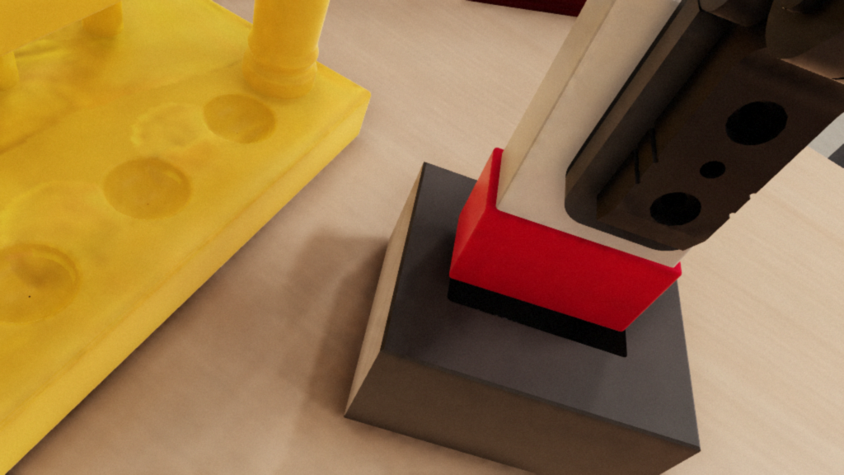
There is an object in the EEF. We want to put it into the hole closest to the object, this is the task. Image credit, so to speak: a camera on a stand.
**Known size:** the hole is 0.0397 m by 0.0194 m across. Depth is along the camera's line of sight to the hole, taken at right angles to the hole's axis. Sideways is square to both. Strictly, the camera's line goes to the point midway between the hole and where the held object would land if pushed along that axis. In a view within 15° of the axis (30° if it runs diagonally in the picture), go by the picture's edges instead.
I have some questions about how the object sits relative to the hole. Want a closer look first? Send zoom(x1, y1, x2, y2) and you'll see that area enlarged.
zoom(360, 80, 730, 450)
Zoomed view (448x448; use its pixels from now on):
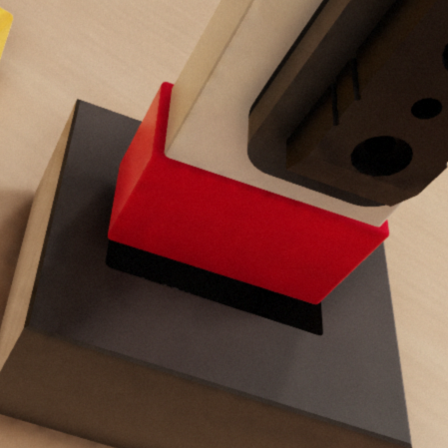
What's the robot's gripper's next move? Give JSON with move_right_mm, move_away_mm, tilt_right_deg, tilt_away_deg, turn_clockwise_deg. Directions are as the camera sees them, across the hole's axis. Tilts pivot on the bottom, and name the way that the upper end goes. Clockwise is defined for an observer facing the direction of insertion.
{"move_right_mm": 2.7, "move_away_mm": -0.2, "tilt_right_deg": 1, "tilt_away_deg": 1, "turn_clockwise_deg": 0}
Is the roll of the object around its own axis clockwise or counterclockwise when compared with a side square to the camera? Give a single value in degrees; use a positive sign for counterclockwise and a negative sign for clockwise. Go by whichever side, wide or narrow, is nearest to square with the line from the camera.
25
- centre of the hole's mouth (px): (218, 256)
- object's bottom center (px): (215, 233)
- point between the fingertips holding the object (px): (337, 80)
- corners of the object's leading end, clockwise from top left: (119, 163), (313, 227), (317, 307), (105, 240)
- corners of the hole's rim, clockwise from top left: (118, 179), (317, 247), (323, 336), (104, 265)
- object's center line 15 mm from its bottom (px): (255, 180)
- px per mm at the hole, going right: 5.8
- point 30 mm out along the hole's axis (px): (308, 145)
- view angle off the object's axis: 44 degrees
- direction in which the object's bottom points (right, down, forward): [-0.28, 0.60, 0.75]
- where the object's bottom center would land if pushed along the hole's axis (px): (206, 245)
